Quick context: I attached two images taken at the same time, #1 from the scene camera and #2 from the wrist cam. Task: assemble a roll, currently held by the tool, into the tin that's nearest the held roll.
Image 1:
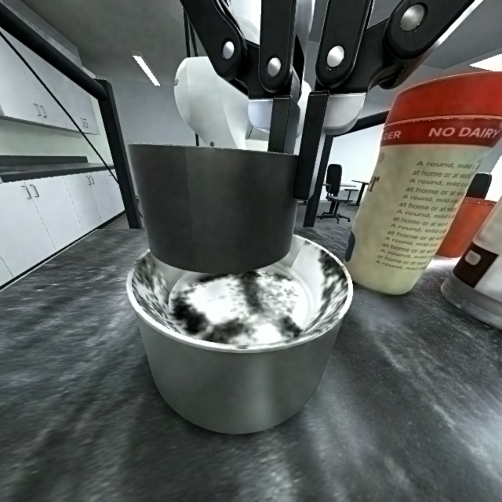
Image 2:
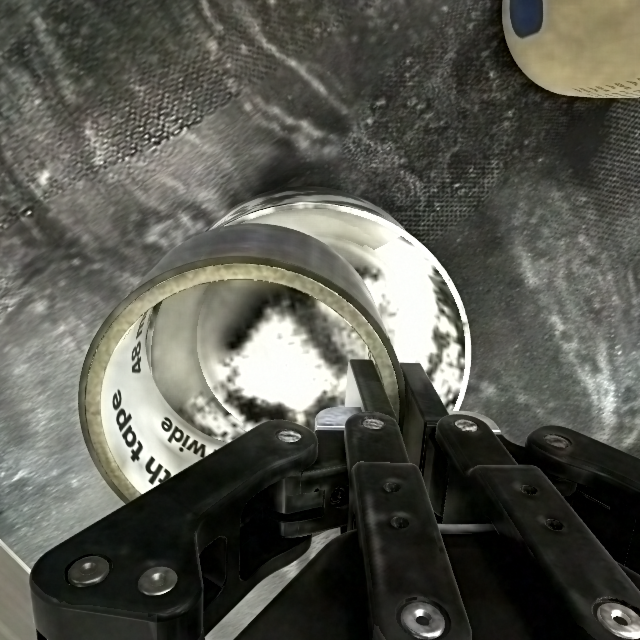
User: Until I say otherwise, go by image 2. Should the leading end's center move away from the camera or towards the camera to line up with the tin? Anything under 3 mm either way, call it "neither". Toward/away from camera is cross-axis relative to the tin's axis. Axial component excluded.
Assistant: away
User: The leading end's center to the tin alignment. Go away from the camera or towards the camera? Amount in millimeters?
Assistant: 9 mm away
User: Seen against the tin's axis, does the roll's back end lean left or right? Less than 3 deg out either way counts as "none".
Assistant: none
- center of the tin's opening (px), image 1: [243, 257]
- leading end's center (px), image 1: [223, 236]
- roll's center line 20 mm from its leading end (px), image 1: [223, 206]
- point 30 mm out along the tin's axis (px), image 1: [245, 207]
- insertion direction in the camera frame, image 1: [-0.06, 0.89, 0.45]
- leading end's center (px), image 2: [256, 349]
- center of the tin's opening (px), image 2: [309, 367]
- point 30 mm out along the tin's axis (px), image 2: [312, 404]
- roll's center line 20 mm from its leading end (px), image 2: [252, 373]
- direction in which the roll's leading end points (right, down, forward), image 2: [-0.04, -0.32, 0.95]
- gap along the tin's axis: 6 mm
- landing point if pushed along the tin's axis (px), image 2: [257, 343]
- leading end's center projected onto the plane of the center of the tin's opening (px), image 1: [223, 245]
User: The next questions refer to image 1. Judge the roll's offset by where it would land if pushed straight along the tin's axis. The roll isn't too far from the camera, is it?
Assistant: Yes, it is.
